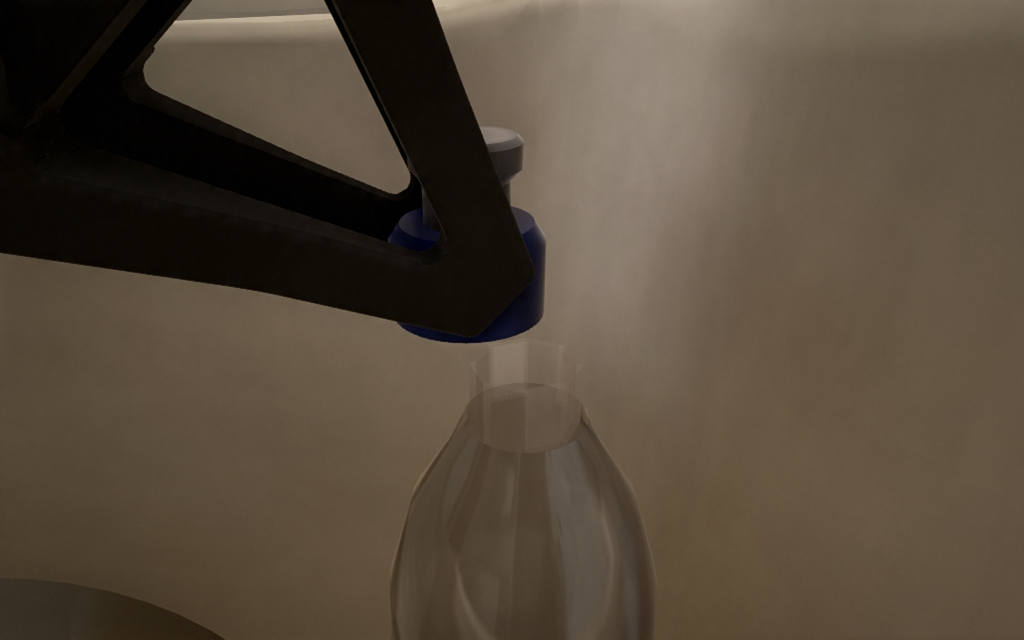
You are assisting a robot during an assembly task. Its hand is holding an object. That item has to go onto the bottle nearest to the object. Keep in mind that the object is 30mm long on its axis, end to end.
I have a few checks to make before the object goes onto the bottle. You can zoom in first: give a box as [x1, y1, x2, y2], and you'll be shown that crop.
[290, 170, 710, 590]
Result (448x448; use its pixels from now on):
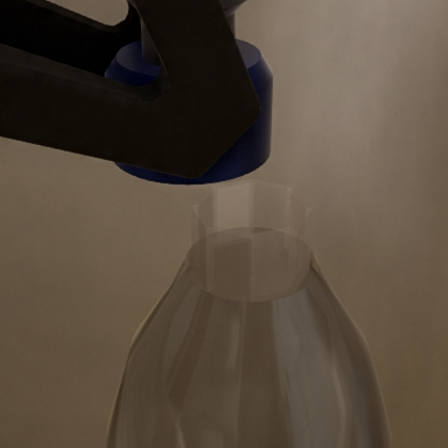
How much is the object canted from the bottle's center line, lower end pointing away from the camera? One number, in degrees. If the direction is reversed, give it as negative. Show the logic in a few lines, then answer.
Lower end at (191, 147)
10 mm back along its center line: (189, 90)
If it were straight, that would be at (189, 90)
The difference has a component of 0.2 px closer to the camera
At about 2.18 px/mm, that's 0.2 / 2.18 = 0.1 mm
Its upper end leans asin(0.1 / 10) = 1° that way, so its lower end points farther from the camera
So: 1
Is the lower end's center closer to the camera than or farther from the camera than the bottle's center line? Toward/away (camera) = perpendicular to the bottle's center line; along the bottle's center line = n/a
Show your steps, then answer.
Lower end at (191, 147), bottle at (251, 206)
Gap along the axis ≈ 12.0 mm
Pushed straight on, it lands at (192, 211)
Its miss has a component of 4.1 px closer to the camera
Scale that way ≈ 2.84 px/mm
Offset = 4.1 / 2.84 = 1.4 mm
So: closer
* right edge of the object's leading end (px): (271, 147)
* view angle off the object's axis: 65°
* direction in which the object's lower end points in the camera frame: [-0.01, 0.90, 0.44]
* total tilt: 1°
